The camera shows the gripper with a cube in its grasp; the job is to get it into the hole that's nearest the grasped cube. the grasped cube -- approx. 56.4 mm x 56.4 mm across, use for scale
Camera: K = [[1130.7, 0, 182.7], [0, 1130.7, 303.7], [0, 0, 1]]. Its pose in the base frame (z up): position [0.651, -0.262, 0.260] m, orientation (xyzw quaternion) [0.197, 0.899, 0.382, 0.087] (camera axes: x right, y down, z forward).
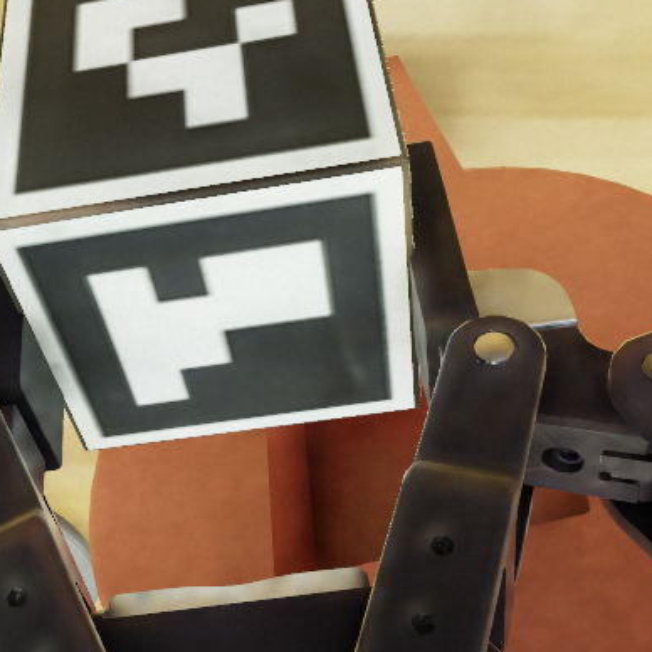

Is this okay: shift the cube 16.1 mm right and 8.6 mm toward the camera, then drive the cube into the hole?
No. Tilt the cube's tail end 12° left and 9° away from the camera, pivoting on its leading end. Then make that move, and slide it straight in.

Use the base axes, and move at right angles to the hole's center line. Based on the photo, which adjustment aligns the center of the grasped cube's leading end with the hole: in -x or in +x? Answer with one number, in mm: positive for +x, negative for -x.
-17.9

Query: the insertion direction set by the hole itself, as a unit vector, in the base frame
[0.00, 1.00, 0.00]

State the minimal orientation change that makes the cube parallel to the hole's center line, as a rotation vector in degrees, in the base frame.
[5, 0, 14]

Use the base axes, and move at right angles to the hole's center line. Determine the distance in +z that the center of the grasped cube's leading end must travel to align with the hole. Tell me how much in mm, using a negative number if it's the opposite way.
3.4

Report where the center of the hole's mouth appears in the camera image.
(405, 421)

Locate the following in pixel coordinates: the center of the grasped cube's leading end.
(239, 301)

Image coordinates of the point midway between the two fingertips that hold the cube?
(215, 203)

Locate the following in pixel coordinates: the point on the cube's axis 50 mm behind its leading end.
(188, 89)

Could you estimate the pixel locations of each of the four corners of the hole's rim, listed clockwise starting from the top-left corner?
(261, 351), (522, 273), (591, 512), (274, 584)

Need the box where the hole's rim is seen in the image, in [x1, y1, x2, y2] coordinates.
[261, 273, 591, 584]

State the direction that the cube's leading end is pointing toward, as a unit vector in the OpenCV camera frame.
[0.19, 0.62, 0.76]

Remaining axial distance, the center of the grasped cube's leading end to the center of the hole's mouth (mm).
41.9 mm

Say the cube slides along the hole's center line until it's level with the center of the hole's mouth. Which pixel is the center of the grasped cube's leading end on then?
(318, 430)
